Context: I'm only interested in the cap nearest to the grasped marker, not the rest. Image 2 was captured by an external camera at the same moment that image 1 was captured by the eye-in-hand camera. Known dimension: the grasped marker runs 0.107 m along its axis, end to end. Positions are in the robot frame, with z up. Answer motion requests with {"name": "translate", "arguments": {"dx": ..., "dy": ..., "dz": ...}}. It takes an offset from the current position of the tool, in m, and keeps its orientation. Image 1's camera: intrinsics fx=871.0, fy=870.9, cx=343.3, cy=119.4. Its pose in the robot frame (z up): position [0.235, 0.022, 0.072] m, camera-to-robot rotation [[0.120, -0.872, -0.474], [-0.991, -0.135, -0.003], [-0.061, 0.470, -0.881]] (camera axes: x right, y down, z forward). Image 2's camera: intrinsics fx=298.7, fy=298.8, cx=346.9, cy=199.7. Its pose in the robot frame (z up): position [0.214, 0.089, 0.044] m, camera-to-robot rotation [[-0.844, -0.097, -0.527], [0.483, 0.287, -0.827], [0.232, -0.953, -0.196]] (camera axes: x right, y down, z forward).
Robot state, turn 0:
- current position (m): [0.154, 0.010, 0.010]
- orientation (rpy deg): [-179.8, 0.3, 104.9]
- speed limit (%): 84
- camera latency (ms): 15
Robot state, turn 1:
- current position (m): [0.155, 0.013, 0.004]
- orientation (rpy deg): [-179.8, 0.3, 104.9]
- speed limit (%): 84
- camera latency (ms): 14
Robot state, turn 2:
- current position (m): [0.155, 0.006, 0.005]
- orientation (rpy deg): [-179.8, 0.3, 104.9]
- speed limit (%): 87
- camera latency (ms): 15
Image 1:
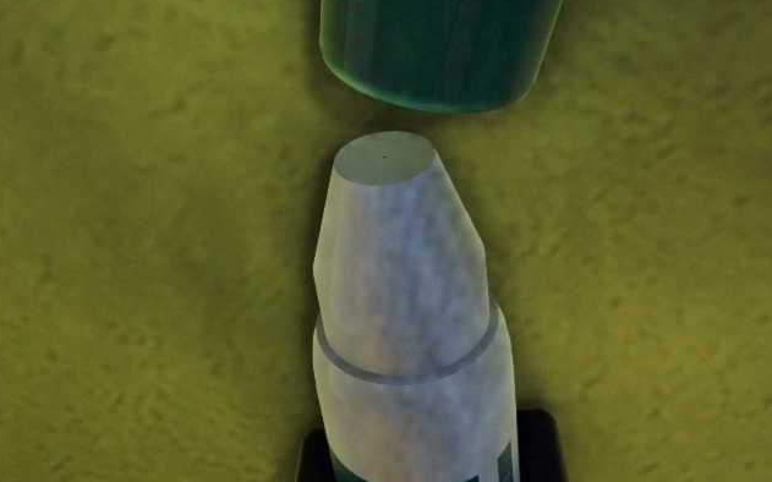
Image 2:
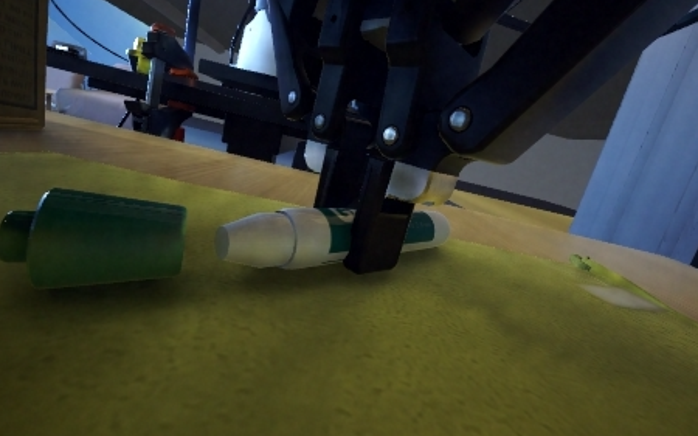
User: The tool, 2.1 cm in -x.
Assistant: {"name": "translate", "arguments": {"dx": -0.021, "dy": 0.000, "dz": 0.000}}
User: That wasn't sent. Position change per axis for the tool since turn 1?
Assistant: [0.000, -0.007, 0.001]
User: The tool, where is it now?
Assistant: [0.155, 0.006, 0.005]
